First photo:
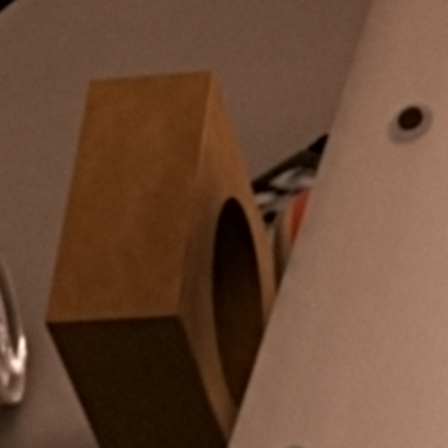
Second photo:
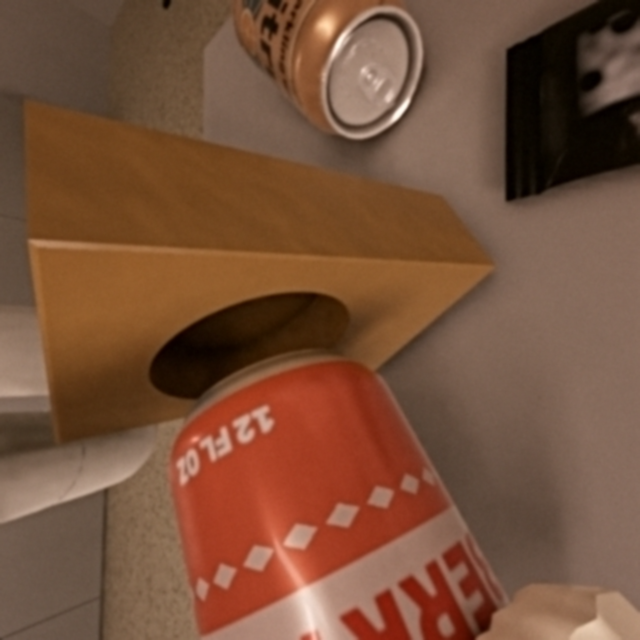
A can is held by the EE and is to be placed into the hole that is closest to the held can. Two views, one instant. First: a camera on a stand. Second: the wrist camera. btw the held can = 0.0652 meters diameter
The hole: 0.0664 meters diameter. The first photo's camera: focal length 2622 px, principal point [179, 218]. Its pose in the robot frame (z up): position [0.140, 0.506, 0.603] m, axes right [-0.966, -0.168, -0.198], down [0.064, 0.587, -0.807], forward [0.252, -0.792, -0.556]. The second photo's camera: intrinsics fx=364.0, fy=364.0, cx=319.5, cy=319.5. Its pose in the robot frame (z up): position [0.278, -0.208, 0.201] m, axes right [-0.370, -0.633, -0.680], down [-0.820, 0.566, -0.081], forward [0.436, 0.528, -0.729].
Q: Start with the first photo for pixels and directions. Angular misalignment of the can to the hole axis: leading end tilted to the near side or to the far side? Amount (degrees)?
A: 2° to the near side
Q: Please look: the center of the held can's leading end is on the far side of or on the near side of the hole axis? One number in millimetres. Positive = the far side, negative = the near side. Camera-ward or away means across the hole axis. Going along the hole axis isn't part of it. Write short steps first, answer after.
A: The first photo: leading end at [289, 297], hole at [238, 304]
The second photo: leading end at [272, 397], hole at [258, 353]
Let g be the gap along the axis, d the offset away from the first photo's camera, and s the offset downward in the first photo
s ≈ -1.2 mm
In the first photo it looks 15.8 mm out along the axis: 0.97 g + 0.23 d = 15.8
In the second photo it looks -0.1 mm across the axis (right is positive): 0.98 d + 0.19 s = -0.1
Solving: g = 16.3 mm, d = 0.1 mm
=> 0.1
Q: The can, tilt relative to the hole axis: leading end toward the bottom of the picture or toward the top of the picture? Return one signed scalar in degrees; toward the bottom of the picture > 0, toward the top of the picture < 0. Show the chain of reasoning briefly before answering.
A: Leading end at [289, 297]
10 mm back along its center line: [321, 293]
If it were straight, that would be at [321, 295]
The difference has a component of 2.3 px toward the top of the picture
At about 3.27 px/mm, that's 2.3 / 3.27 = 0.7 mm
Its back end leans asin(0.7 / 10) = 4° that way, so its leading end points toward the bottom of the picture
=> 4
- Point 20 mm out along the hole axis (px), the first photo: [301, 300]
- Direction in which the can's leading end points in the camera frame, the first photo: [-0.97, 0.13, 0.21]
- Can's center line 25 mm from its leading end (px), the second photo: [302, 477]
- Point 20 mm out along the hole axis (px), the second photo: [277, 409]
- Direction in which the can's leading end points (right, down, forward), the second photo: [-0.39, -0.77, 0.50]
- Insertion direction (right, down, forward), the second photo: [-0.37, -0.82, 0.44]
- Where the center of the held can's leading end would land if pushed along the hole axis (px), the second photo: [257, 352]
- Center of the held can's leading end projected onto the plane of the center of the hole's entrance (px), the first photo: [238, 300]
